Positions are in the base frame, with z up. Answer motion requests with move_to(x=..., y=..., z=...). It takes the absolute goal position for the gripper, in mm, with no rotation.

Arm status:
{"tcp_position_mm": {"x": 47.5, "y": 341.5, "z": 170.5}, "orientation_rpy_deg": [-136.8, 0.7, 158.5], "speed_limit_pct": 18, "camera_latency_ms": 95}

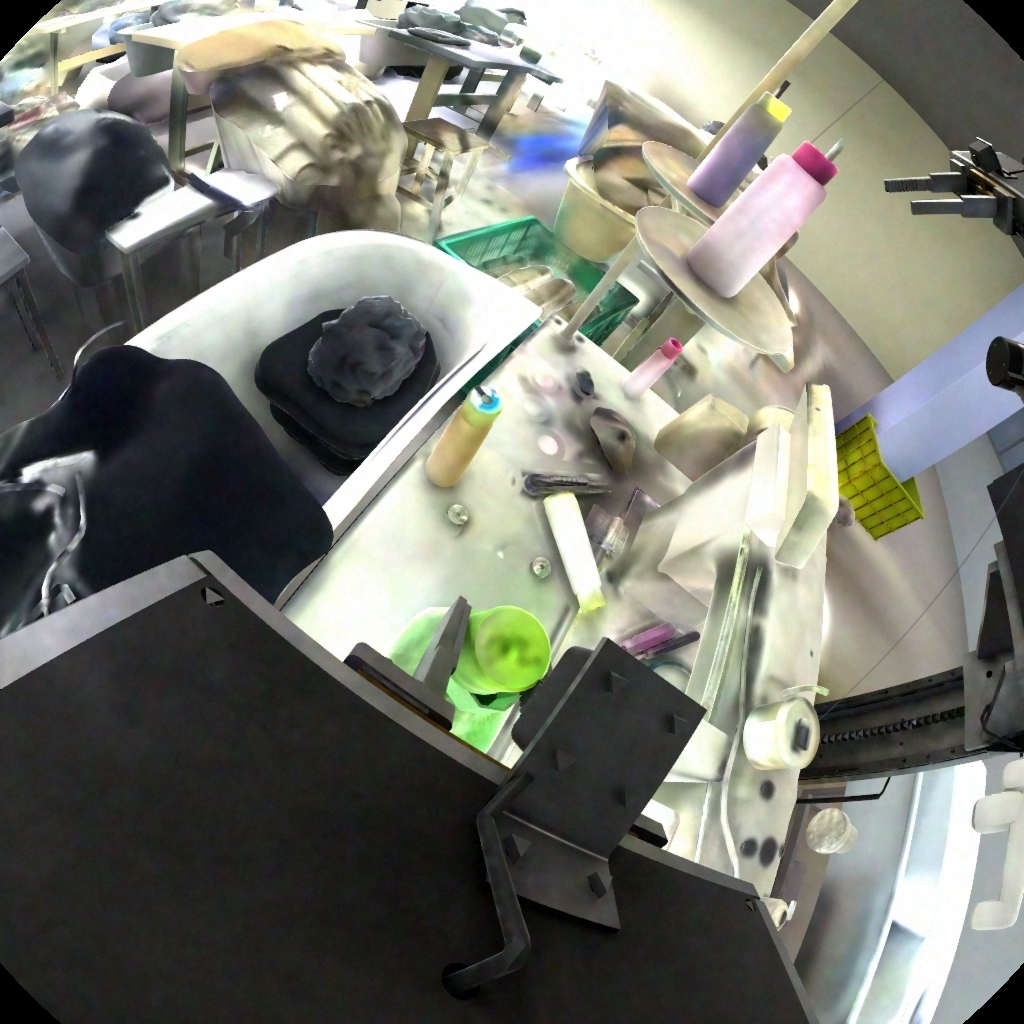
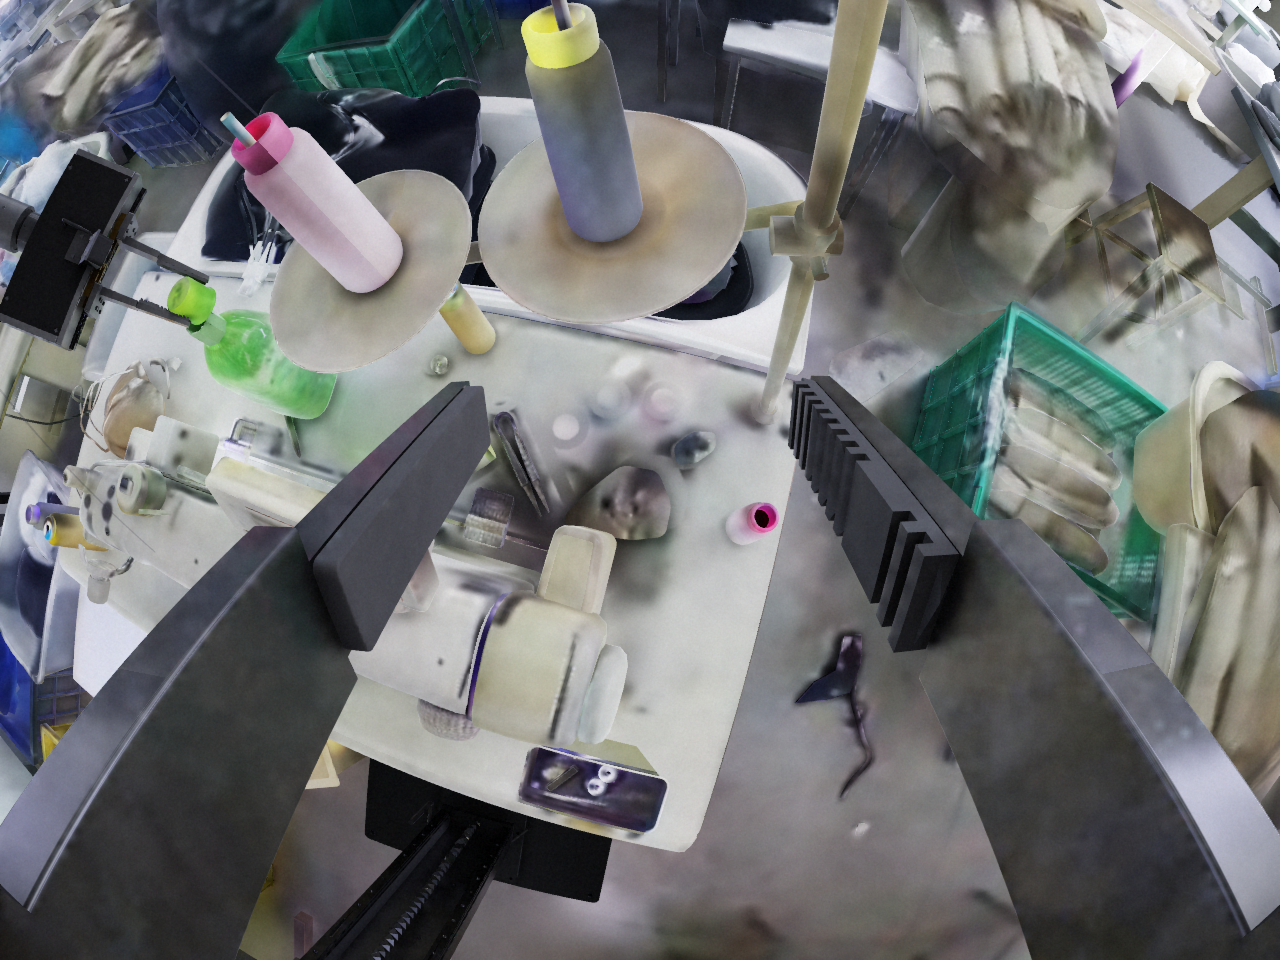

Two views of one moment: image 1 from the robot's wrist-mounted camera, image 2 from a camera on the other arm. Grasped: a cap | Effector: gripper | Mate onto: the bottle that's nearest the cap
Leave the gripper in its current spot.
move_to(x=47.5, y=341.5, z=170.5)
